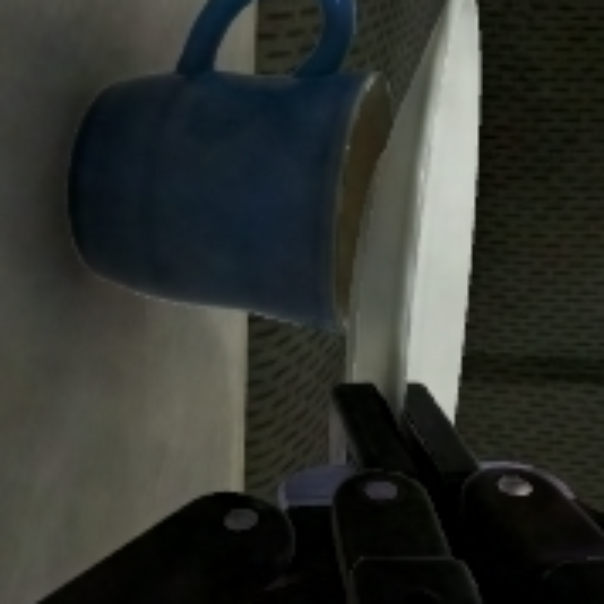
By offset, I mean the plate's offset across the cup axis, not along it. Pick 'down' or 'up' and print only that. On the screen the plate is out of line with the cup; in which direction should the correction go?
up
